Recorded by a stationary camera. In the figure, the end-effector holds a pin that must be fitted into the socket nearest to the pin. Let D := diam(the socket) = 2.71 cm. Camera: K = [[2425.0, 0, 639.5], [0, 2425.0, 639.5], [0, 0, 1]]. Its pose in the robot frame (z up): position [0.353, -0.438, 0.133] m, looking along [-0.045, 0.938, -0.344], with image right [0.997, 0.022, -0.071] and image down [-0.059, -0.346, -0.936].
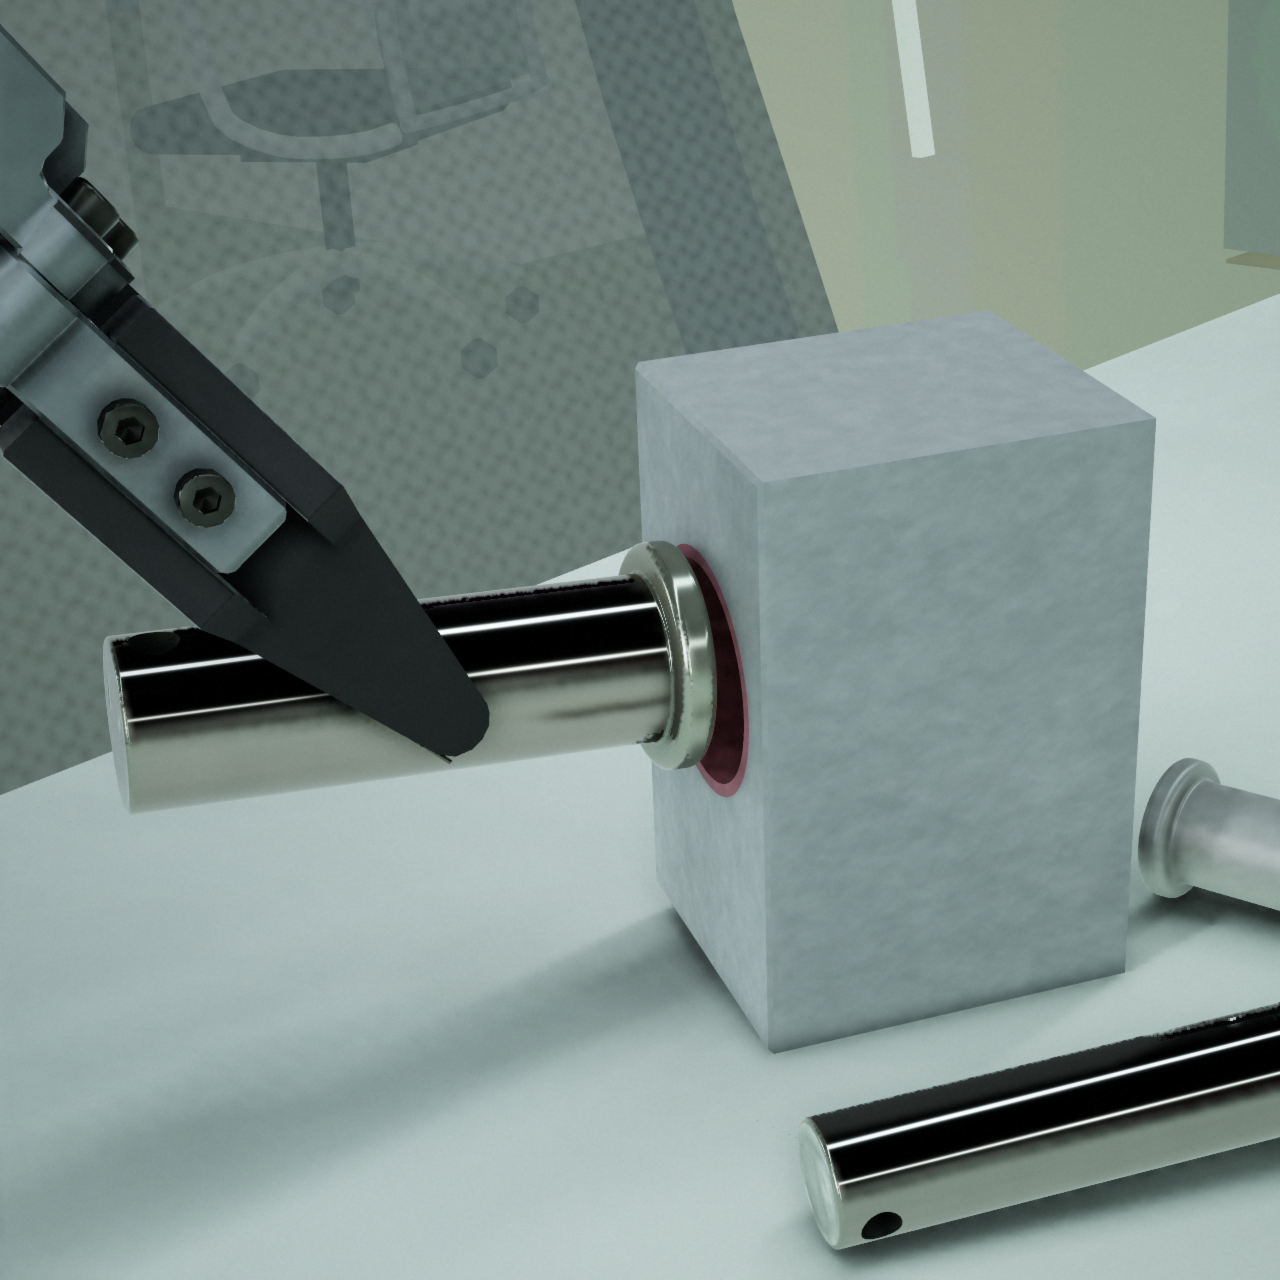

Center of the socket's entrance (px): (703, 670)
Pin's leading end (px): (680, 653)
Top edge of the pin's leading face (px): (665, 539)
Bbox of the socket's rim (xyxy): [666, 557, 743, 783]
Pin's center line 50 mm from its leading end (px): (251, 708)
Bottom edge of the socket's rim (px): (724, 784)
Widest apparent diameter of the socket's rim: 230 px
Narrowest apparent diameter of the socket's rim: 67 px
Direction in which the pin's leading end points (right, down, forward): [0.95, -0.12, 0.29]
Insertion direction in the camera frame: [0.95, -0.17, 0.27]
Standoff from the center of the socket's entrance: 3.3 mm
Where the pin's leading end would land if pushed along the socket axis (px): (707, 648)
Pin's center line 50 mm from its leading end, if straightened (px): (253, 730)
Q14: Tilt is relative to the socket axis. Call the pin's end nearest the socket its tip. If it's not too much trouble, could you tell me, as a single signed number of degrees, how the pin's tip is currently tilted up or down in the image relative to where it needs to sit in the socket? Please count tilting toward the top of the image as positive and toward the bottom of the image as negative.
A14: -3°
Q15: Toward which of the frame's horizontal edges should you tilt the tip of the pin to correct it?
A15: Toward the top edge
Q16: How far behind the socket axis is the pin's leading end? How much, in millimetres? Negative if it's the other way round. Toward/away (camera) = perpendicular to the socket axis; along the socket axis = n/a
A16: -3.4
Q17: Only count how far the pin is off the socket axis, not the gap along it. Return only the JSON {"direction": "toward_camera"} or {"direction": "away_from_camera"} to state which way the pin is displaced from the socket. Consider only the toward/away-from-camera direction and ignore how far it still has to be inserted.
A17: {"direction": "toward_camera"}
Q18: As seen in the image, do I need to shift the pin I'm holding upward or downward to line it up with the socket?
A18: downward
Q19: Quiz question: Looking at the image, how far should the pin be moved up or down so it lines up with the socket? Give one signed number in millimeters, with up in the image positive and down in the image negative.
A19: -2.5 mm
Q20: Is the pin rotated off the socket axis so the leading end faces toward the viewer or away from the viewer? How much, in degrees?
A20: Away, 1°
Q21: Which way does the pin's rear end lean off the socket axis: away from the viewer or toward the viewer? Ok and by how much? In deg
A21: Toward, 1°
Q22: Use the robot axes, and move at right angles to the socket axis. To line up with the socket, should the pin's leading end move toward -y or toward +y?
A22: +y
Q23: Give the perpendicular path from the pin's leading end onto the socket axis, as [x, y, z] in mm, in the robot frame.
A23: [-0.7, 2.1, -3.6]
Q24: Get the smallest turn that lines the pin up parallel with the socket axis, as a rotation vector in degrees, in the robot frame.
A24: [1, -3, 0]
